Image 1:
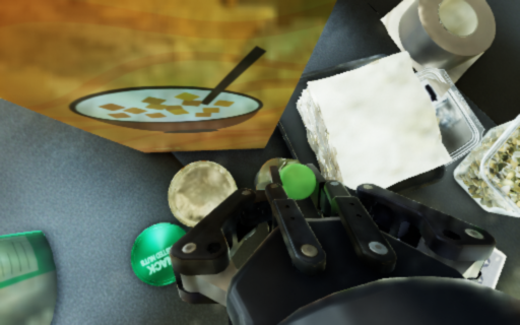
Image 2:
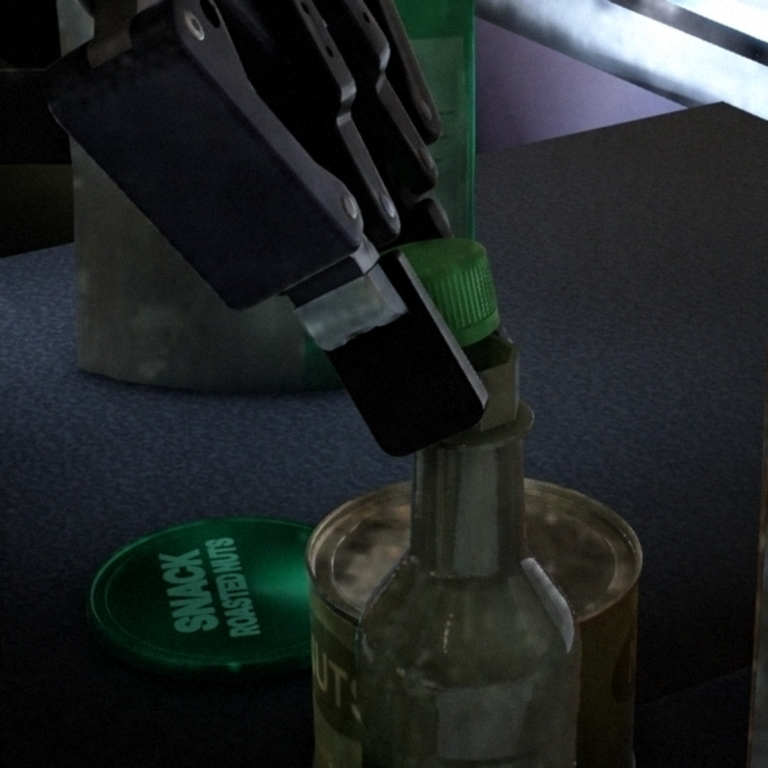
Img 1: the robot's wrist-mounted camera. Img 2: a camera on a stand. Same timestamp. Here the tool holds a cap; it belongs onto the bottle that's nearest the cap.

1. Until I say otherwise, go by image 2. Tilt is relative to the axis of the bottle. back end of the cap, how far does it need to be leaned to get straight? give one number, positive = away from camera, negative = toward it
-6°

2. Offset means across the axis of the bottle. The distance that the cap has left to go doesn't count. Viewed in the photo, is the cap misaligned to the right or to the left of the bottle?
Left

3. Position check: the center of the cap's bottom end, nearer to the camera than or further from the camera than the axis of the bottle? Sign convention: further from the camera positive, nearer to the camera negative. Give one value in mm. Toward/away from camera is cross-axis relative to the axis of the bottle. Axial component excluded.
2

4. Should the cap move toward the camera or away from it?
toward

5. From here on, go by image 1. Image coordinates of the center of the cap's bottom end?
(294, 179)

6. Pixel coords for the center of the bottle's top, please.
(293, 171)

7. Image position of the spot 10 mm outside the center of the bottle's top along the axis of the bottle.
(296, 170)

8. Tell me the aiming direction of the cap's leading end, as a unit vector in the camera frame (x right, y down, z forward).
[-0.02, -0.04, 1.00]

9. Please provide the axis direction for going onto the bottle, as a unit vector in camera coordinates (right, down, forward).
[-0.09, 0.16, 0.98]

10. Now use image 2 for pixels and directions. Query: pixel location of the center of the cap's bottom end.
(434, 333)

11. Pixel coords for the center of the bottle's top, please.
(467, 353)

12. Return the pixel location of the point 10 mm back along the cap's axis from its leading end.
(424, 285)

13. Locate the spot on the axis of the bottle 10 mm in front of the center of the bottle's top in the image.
(467, 306)

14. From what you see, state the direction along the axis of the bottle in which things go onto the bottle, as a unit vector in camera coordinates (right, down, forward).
[0.02, 0.90, 0.43]

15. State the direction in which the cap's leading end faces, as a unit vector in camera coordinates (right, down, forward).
[0.19, 0.93, 0.32]

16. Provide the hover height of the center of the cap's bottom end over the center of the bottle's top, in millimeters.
3 mm

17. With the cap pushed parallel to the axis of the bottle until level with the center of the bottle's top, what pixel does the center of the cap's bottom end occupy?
(434, 349)

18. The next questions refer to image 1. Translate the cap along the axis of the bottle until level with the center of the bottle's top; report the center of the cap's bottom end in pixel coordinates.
(293, 179)
